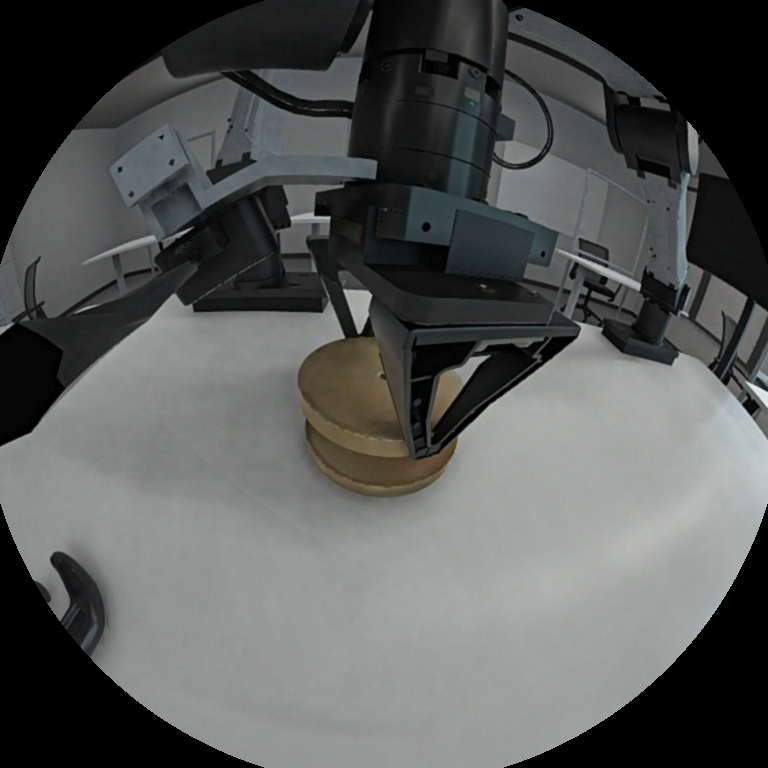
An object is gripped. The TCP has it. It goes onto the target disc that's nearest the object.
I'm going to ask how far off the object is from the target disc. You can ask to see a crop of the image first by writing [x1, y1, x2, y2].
[220, 240, 500, 520]
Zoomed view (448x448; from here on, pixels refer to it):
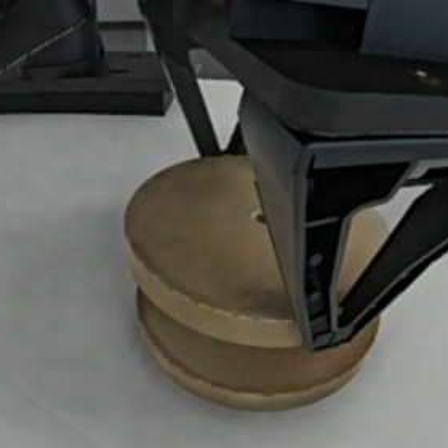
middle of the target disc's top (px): [260, 287]
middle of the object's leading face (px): [258, 243]
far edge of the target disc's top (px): [267, 215]
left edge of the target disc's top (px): [139, 273]
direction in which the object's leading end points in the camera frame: [-0.14, 0.80, 0.59]
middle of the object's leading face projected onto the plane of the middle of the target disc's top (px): [255, 281]
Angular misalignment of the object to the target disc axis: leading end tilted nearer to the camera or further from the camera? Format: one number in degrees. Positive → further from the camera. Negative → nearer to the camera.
-2
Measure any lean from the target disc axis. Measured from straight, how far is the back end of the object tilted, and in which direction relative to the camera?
2°, away from the camera
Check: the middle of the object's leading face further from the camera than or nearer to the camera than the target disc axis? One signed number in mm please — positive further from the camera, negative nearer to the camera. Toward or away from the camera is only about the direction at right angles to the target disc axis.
3.2
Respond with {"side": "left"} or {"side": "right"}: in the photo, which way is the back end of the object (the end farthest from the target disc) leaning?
{"side": "right"}
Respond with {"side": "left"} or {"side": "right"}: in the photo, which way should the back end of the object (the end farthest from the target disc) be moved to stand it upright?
{"side": "left"}
